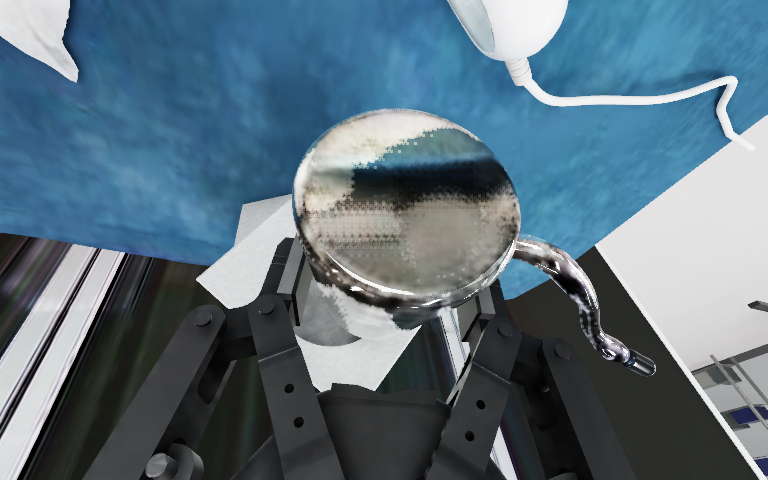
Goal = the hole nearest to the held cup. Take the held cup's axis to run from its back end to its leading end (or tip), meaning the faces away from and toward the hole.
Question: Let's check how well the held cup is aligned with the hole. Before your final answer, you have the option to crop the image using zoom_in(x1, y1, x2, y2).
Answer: zoom_in(150, 150, 480, 480)
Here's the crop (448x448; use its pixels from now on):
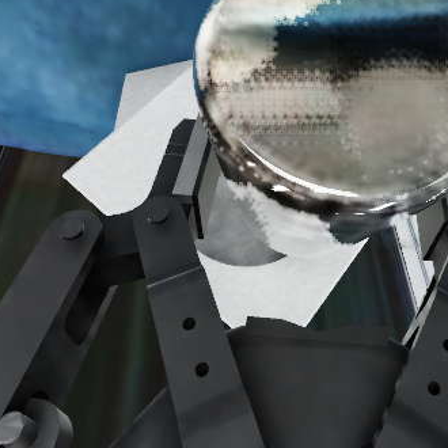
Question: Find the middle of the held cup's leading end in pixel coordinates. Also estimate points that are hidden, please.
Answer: (308, 182)
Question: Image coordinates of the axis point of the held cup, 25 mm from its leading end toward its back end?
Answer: (316, 159)
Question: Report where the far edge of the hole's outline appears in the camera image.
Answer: (265, 113)
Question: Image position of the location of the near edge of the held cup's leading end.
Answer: (297, 257)
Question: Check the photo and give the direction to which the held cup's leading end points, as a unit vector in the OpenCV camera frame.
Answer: [-0.13, 0.44, 0.89]
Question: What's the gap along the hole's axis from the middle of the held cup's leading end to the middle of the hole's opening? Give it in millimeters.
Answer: 17 mm
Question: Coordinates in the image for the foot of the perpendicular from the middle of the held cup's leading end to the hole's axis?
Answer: (250, 169)
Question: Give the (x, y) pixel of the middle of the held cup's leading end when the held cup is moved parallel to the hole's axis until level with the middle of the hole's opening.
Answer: (303, 195)
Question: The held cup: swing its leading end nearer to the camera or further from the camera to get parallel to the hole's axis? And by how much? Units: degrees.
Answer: 0°
